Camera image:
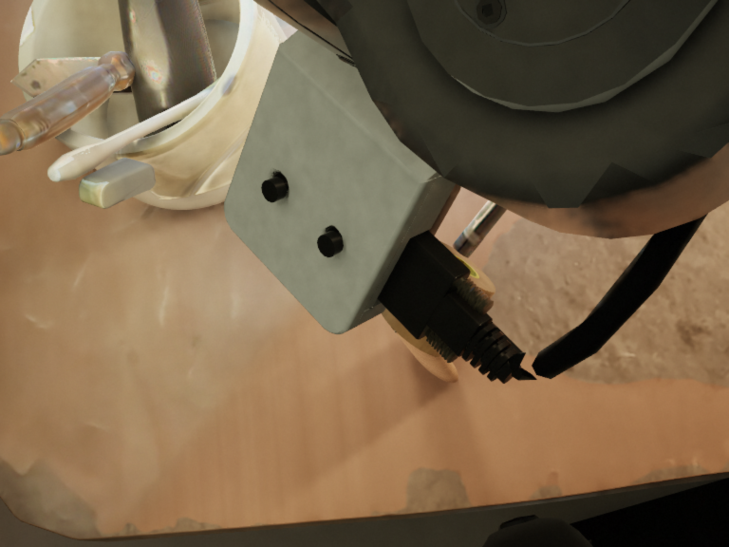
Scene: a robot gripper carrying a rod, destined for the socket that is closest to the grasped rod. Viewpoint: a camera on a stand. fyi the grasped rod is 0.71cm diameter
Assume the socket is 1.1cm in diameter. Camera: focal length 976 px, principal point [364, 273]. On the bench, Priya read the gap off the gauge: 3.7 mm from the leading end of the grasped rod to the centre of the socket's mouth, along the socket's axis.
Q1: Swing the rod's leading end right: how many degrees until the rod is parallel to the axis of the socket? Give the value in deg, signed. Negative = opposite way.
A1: -0.1
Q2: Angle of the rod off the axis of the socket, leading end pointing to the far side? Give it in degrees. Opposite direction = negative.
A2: 2.3
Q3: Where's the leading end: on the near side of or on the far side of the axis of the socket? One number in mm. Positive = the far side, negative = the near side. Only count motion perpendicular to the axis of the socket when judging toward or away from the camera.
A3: -1.8
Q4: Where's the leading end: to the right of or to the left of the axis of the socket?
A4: Left
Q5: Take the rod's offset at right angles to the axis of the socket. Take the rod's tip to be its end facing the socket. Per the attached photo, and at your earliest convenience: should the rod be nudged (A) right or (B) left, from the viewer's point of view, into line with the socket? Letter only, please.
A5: A
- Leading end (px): [460, 251]
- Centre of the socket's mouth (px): [463, 265]
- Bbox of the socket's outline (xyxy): [450, 255, 476, 276]
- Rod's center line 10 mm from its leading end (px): [478, 228]
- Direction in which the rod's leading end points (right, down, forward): [-0.58, 0.75, 0.31]
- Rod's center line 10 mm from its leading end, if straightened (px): [478, 228]
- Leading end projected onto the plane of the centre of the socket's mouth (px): [454, 259]
